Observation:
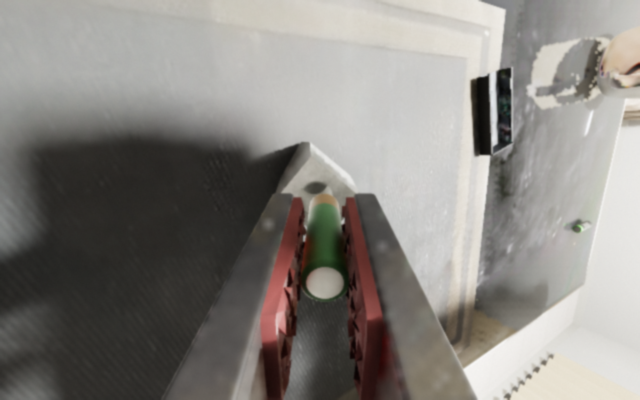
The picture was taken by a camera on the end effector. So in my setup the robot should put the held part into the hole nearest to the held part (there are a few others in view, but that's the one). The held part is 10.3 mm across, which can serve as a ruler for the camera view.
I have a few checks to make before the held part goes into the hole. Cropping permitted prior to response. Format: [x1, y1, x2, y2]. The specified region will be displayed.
[250, 120, 390, 260]
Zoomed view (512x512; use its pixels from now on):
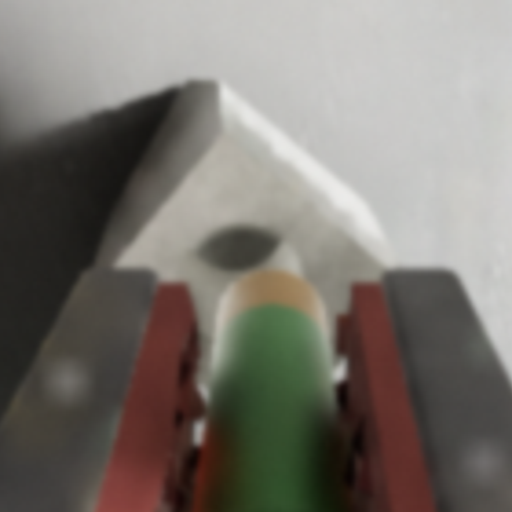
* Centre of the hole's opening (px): (239, 285)
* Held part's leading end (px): (271, 313)
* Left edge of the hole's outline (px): (176, 293)
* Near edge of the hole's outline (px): (231, 224)
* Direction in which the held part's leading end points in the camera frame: [0.01, -0.34, 0.94]
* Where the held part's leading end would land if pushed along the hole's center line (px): (263, 267)
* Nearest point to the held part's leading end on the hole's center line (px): (244, 334)
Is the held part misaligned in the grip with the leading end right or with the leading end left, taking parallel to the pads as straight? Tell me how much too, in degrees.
1° left
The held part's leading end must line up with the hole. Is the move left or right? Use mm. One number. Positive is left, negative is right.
2.8
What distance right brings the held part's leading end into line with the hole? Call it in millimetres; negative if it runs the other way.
-2.8
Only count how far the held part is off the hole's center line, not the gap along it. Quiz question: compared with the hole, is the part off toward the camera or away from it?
Toward it
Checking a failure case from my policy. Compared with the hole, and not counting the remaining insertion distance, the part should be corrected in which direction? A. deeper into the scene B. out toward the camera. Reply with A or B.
A
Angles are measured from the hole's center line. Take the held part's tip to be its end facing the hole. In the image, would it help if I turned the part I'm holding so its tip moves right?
No
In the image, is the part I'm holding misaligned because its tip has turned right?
Yes
